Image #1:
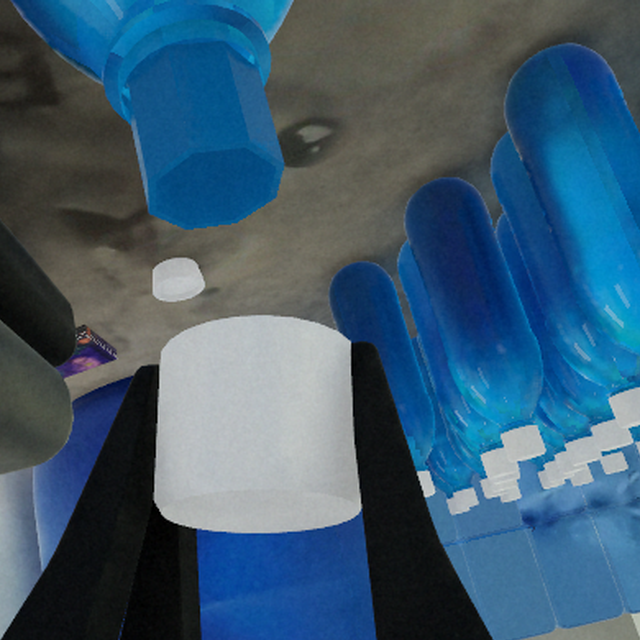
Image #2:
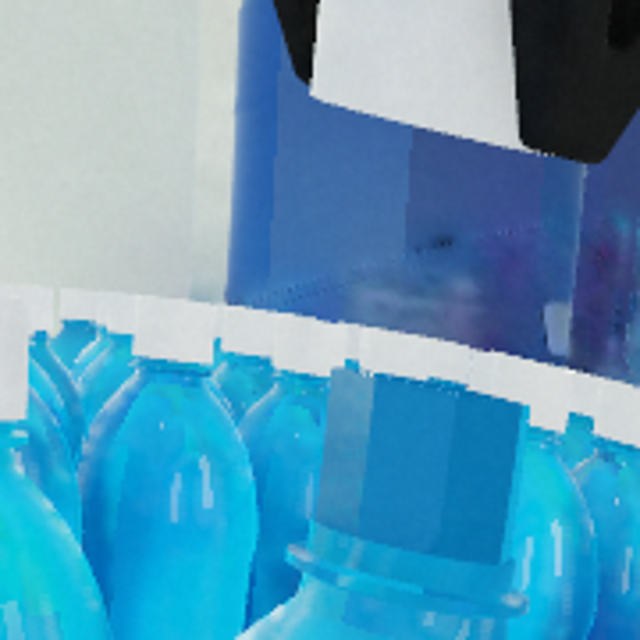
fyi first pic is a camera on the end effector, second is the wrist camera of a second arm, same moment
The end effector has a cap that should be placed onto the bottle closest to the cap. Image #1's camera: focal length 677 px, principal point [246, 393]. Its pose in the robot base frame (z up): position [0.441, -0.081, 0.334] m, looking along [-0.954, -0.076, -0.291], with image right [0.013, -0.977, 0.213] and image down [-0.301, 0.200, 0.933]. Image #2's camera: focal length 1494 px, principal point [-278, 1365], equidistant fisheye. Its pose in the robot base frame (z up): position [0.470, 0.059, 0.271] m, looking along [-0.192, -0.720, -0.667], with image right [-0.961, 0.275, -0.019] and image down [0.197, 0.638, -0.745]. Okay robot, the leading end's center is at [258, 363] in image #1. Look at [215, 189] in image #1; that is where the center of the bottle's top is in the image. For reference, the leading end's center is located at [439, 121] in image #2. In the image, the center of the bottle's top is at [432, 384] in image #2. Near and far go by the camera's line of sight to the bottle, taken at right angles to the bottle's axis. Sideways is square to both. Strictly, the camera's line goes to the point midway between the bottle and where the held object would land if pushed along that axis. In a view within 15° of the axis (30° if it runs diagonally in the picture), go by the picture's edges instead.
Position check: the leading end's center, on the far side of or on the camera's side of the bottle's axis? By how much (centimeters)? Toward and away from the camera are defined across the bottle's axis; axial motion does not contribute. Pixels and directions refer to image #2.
0.16 cm to the camera's side
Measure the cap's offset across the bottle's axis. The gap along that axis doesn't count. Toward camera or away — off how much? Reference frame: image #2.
1.6 mm toward the camera.
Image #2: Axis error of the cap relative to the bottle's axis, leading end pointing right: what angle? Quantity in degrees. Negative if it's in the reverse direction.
-4
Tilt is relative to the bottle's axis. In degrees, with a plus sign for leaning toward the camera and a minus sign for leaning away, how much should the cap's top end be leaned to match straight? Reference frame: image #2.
-12°
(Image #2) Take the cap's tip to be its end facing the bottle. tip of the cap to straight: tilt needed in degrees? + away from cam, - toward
-12°
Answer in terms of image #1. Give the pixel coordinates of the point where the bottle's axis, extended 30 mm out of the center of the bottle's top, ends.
[252, 345]
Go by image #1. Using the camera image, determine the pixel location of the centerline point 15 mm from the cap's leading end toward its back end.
[259, 454]
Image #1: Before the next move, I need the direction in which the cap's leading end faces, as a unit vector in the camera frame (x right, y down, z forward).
[-0.01, -0.92, 0.38]
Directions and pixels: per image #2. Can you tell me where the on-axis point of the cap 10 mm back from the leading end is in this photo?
[449, 46]
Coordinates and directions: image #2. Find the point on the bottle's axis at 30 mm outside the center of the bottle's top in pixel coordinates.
[453, 156]
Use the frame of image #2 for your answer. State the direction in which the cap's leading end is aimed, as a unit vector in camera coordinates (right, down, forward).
[0.04, 0.58, 0.82]
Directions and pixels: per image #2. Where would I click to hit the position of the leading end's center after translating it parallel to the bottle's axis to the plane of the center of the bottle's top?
[418, 382]
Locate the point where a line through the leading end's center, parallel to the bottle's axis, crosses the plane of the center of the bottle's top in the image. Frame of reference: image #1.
[215, 181]
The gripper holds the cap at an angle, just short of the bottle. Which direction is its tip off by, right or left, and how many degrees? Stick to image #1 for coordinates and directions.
Right, 11 degrees
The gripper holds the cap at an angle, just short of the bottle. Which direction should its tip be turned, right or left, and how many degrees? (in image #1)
Left, 11 degrees
